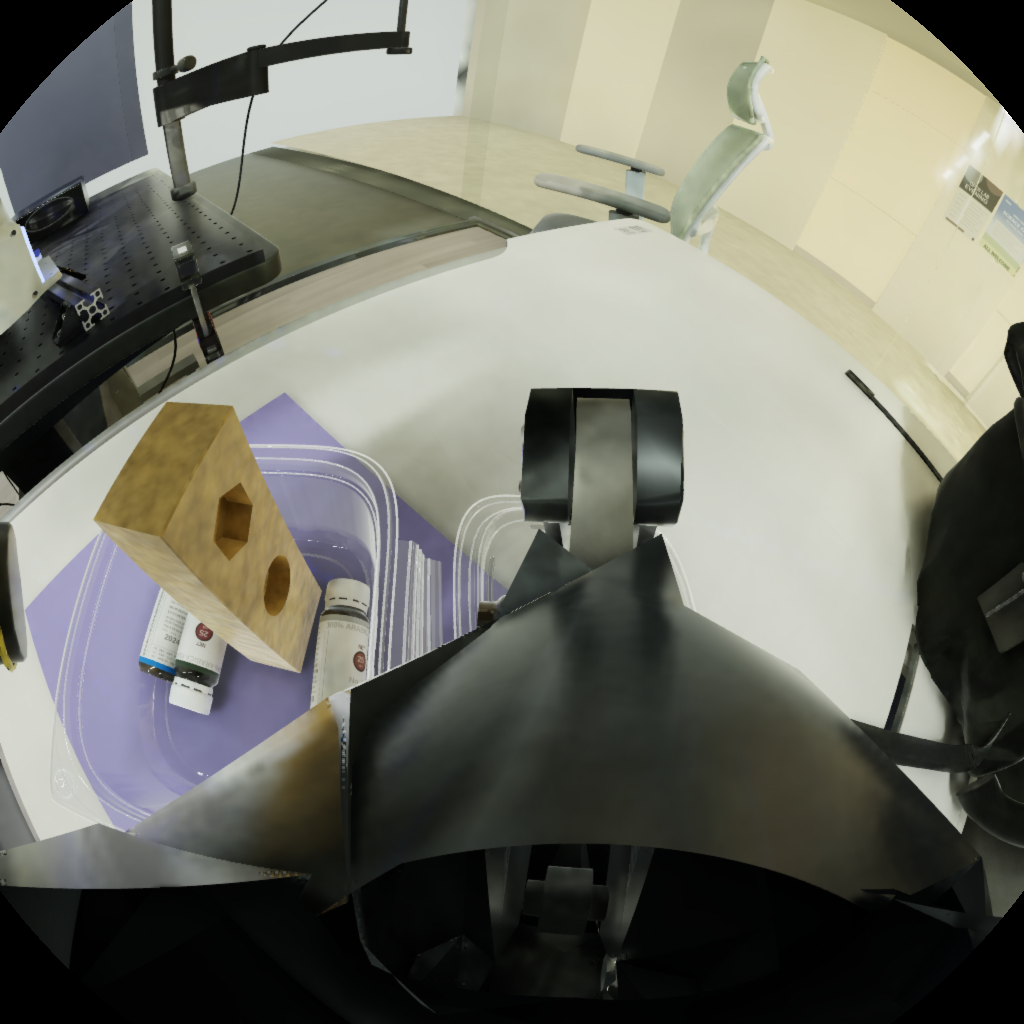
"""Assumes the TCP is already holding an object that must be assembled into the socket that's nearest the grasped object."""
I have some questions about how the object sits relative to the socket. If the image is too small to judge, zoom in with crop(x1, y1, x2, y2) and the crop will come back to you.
crop(230, 420, 580, 770)
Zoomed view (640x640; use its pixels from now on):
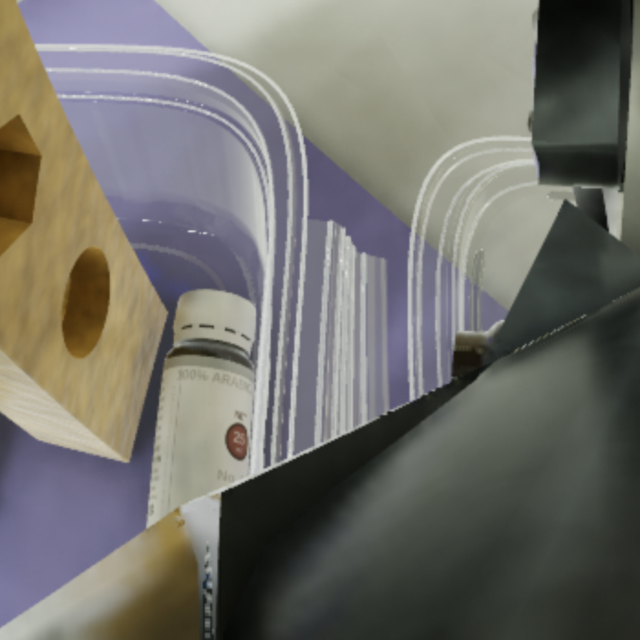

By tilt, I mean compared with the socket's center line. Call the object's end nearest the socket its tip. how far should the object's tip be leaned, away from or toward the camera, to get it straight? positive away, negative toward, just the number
-7°

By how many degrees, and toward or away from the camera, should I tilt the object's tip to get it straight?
7 degrees, toward the camera.

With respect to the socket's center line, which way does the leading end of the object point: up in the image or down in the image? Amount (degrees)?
Down, 4°

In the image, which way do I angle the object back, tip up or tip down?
Tip up

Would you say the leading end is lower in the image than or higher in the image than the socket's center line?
Lower

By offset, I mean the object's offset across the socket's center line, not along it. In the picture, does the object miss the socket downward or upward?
It misses downward in the picture.

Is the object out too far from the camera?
Yes

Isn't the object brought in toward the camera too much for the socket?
No

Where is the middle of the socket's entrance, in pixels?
[87, 302]

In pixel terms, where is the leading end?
[455, 373]

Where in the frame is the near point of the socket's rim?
[63, 297]

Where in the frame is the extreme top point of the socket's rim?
[97, 246]

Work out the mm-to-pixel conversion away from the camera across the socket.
1.8

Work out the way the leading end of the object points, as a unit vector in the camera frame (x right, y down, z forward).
[-1.00, -0.04, 0.03]

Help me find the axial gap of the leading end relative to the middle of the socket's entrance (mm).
82.3 mm

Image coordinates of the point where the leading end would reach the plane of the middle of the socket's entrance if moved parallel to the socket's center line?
[93, 313]

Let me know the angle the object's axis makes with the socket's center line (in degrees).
8°
